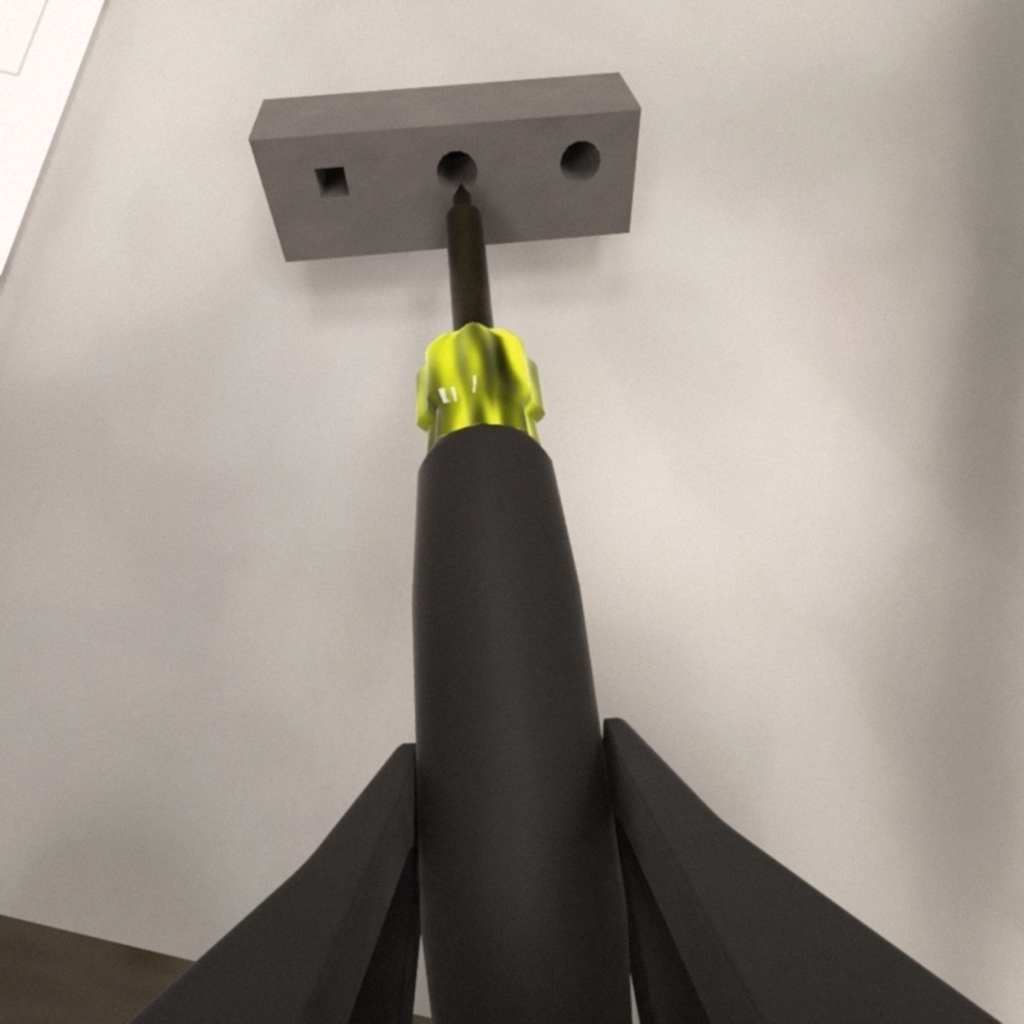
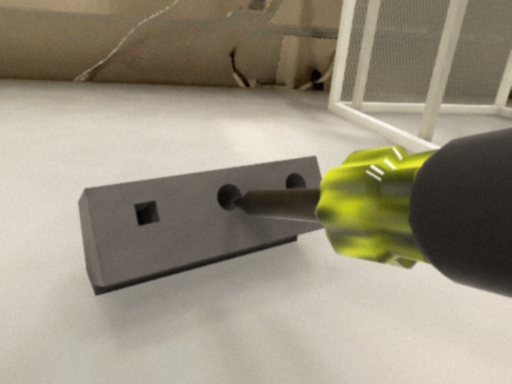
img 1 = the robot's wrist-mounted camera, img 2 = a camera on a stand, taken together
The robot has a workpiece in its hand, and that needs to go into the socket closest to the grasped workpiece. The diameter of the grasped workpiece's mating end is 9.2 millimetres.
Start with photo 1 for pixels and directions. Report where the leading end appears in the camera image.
[460, 183]
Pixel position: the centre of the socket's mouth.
[457, 172]
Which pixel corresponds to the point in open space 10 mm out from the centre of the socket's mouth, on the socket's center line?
[459, 189]
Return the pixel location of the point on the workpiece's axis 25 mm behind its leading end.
[466, 246]
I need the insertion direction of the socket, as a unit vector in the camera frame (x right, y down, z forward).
[-0.10, -0.75, 0.66]
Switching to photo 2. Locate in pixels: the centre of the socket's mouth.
[229, 197]
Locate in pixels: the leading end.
[234, 202]
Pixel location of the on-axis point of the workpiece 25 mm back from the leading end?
[268, 203]
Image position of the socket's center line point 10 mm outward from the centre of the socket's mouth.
[241, 192]
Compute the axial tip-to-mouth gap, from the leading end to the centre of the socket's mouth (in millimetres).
1
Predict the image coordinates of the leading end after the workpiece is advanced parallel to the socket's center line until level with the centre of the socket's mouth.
[232, 202]
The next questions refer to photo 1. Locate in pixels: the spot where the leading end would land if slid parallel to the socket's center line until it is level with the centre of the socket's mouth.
[460, 181]
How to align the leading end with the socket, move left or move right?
left
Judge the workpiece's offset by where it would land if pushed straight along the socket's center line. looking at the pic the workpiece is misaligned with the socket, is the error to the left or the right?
to the right
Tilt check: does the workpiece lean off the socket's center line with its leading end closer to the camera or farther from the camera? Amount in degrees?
10° closer
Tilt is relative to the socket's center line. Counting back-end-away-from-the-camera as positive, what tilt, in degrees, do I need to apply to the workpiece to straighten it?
-10 degrees
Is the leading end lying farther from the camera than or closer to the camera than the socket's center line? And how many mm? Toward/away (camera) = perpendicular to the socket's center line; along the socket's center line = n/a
2 mm farther
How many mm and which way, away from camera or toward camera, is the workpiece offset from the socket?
2 mm away from the camera.
